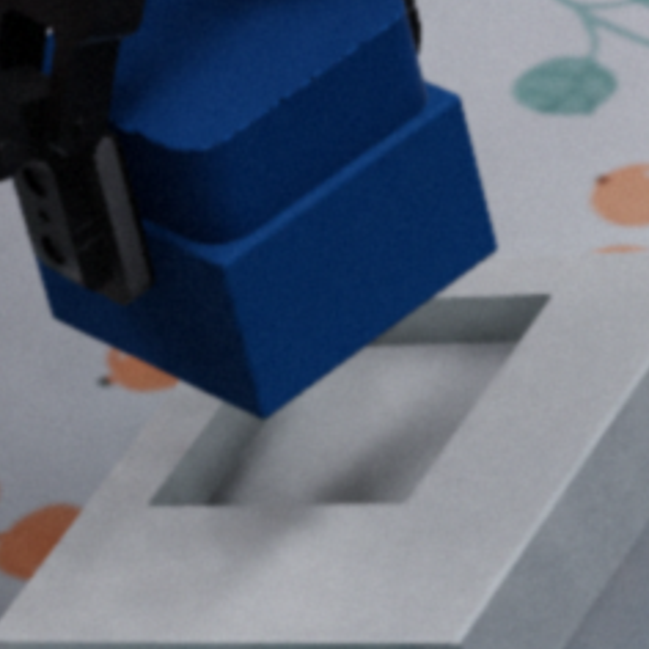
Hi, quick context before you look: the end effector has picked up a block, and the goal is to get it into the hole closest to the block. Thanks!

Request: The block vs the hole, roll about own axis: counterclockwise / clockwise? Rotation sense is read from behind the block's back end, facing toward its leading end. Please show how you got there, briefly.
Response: Across its leading end, its midline runs from (155, 371) to (391, 202)
Matched to the hole, that would run from (194, 383) to (352, 191)
So it's rolled about 18° clockwise
Answer: clockwise
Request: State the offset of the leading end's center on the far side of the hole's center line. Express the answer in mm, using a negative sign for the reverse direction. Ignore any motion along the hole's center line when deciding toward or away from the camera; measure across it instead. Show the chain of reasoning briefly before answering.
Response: Leading end at (274, 286), hole at (349, 400)
Gap along the axis ≈ 38.9 mm
Pushed straight in, it lands at (355, 441)
Its miss has a component of 39.8 px closer to the camera
Scale that way ≈ 2.54 px/mm
Offset = 39.8 / 2.54 = 15.7 mm
Answer: -15.7
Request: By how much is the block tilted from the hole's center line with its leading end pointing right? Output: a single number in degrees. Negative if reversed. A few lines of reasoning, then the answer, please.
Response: Leading end at (274, 286)
50 mm back along its center line: (217, 74)
If it were straight, that would be at (167, 79)
The difference has a component of 46.6 px right
At about 5.29 px/mm, that's 46.6 / 5.29 = 8.8 mm
Its back end leans asin(8.8 / 50) = 10° that way, so its leading end points left
Answer: -10
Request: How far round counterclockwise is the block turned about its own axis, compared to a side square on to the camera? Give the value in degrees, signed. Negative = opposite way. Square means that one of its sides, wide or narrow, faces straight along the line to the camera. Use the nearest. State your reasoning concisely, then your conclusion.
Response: Across its leading end, its midline runs from (155, 371) to (391, 202)
Square to the camera, that would run from (117, 328) to (432, 243)
So it's rolled about 34° counterclockwise
Answer: 34
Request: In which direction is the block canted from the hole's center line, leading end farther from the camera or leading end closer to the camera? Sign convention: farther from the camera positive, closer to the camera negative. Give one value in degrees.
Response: 6
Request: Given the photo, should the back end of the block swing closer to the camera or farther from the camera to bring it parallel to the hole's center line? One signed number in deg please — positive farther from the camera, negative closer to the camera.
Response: 6
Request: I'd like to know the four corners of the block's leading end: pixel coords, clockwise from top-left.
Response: (50, 320), (284, 154), (502, 251), (264, 424)
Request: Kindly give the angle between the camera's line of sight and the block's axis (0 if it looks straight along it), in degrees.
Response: 56°
